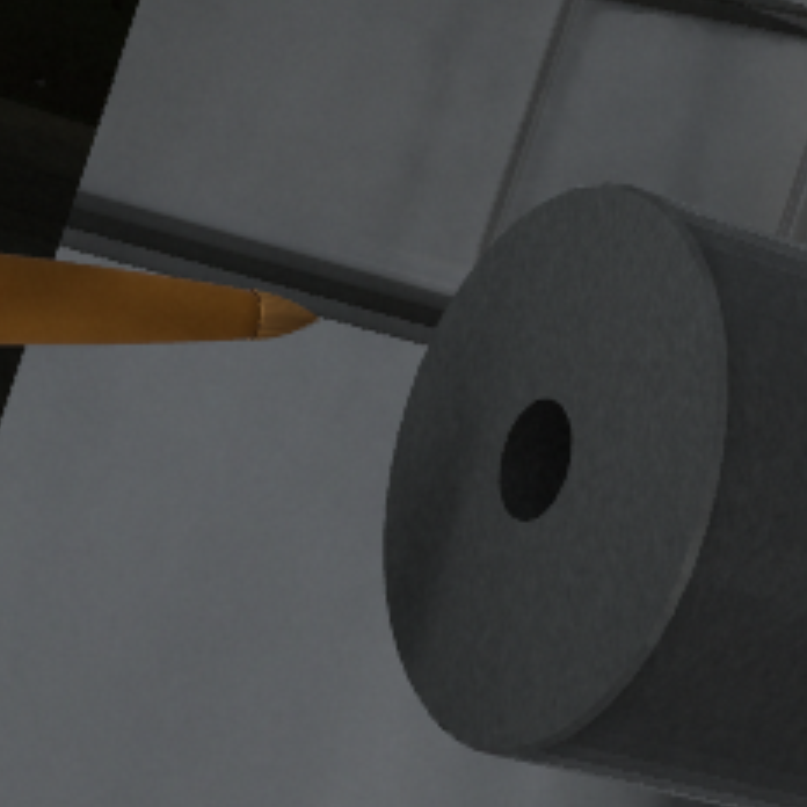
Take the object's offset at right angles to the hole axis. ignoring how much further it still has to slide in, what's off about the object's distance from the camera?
it's too far
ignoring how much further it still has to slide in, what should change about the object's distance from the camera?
make it closer
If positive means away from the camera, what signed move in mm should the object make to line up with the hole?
-6 mm
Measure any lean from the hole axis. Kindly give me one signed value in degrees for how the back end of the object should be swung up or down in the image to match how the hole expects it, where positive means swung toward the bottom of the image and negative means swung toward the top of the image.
-10.9°
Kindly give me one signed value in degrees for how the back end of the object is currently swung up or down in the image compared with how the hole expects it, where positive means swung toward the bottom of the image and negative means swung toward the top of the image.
+10.9°
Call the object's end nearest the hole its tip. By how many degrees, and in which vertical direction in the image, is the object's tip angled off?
10.9° up
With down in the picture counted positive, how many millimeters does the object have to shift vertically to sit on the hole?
6 mm
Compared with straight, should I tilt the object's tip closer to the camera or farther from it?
Closer to the camera.
